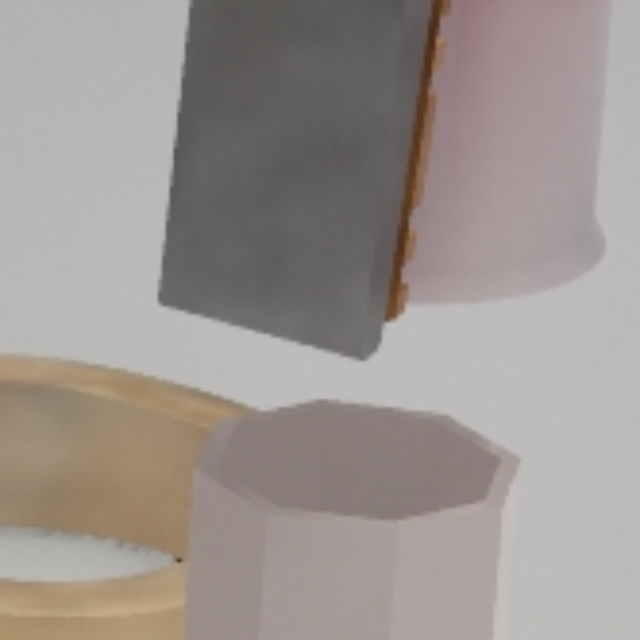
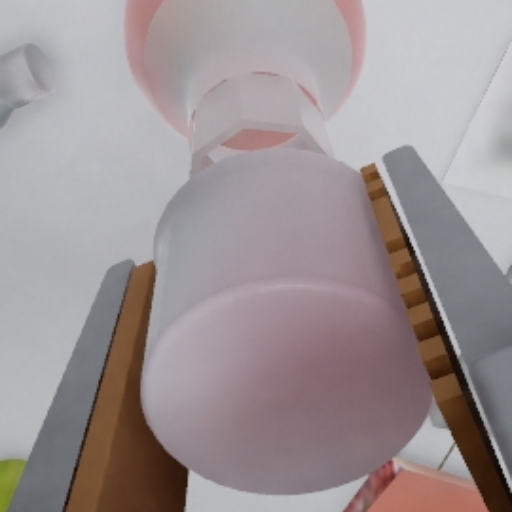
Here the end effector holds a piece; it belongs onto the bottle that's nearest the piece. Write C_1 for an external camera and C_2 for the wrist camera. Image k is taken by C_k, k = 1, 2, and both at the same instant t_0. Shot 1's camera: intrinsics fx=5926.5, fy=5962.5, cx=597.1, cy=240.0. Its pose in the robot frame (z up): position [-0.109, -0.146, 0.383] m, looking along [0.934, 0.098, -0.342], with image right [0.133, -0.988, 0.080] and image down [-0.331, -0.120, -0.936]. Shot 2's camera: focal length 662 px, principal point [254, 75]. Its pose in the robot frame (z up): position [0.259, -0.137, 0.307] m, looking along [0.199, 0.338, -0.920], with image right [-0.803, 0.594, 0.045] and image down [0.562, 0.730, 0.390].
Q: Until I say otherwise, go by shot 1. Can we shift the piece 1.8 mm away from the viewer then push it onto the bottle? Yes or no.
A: Yes. It's already straight, so go ahead.
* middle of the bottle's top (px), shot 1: [357, 462]
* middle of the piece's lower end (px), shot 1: [386, 227]
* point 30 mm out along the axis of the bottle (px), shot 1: [385, 72]
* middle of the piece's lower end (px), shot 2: [275, 254]
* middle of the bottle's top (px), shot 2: [262, 187]
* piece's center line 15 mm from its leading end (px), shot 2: [284, 343]
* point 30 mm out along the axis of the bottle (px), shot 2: [276, 329]
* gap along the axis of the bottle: 19.0 mm
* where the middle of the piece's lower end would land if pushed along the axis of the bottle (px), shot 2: [266, 176]
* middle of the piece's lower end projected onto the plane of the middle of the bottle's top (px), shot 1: [369, 473]
